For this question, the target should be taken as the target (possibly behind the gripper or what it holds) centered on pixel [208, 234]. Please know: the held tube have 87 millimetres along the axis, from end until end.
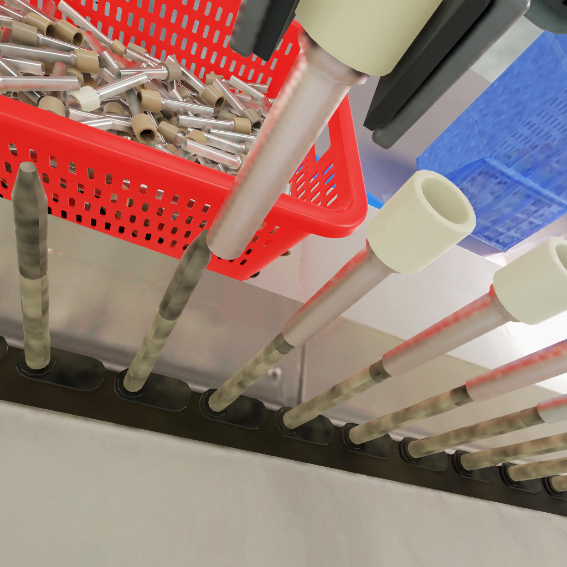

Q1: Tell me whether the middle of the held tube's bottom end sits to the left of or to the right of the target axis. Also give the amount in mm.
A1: Right, 5.8 mm

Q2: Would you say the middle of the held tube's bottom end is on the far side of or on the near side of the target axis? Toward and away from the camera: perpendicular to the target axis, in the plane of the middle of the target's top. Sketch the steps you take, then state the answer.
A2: Leading end at x=225, y=243, target at x=208, y=234
Gap along the axis ≈ 2.0 mm
Pushed straight on, it lands at x=222, y=247
Its miss has a component of 4.2 px to the near side
Scale that way ≈ 2.43 px/mm
Offset = 4.2 / 2.43 = 1.7 mm
Answer: Near side

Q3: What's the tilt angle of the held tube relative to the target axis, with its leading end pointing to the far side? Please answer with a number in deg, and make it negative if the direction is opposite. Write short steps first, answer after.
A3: Leading end at x=225, y=243
50 mm back along its center line: x=303, y=107
If it were straight, that would be at x=302, y=108
The difference has a component of 1.6 px to the far side
At about 2.36 px/mm, that's 1.6 / 2.36 = 0.7 mm
Its top leans asin(0.7 / 50) = 1° that way, so its leading end points to the near side
Answer: -1
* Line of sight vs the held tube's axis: 42 degrees
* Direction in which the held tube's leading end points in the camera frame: [-0.44, 0.51, 0.74]
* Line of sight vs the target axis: 41 degrees
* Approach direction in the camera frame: [-0.44, 0.50, 0.75]
